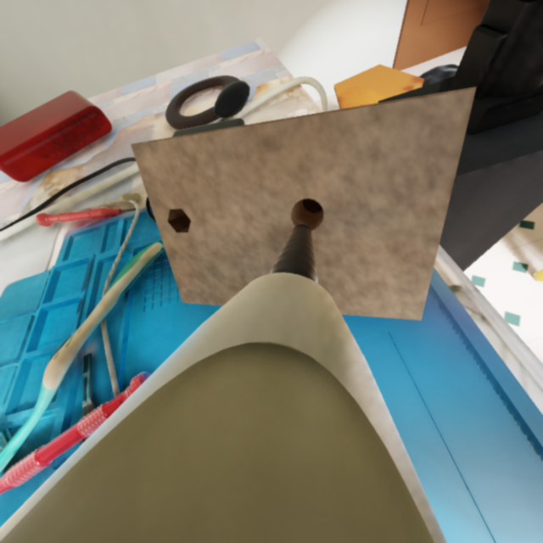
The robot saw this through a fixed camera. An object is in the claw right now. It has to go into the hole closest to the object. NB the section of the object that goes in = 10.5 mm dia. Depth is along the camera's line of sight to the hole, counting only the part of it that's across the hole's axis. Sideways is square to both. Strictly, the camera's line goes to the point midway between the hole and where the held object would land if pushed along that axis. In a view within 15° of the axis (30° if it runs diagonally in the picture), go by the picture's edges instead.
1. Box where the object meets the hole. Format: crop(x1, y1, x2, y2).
crop(240, 170, 370, 300)
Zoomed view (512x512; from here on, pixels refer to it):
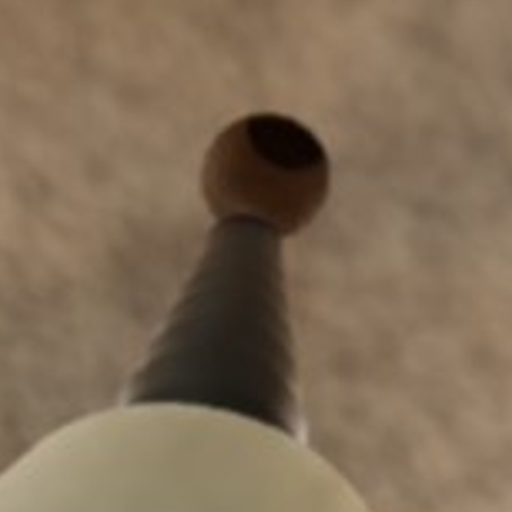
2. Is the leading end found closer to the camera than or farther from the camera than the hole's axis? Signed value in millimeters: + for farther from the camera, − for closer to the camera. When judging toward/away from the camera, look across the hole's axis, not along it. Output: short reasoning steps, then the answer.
Leading end at (243, 250), hole at (264, 179)
Gap along the axis ≈ 9.3 mm
Pushed straight in, it lands at (257, 220)
Its miss has a component of 39.6 px farther from the camera
Scale that way ≈ 10.97 px/mm
Offset = 39.6 / 10.97 = 3.6 mm
So: +3.6
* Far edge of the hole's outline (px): (237, 235)
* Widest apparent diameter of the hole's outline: 130 px
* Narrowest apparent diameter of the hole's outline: 126 px
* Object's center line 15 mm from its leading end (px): (228, 325)
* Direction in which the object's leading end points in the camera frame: [0.18, -0.49, 0.85]
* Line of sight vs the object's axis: 20 degrees
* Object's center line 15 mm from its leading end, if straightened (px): (212, 317)
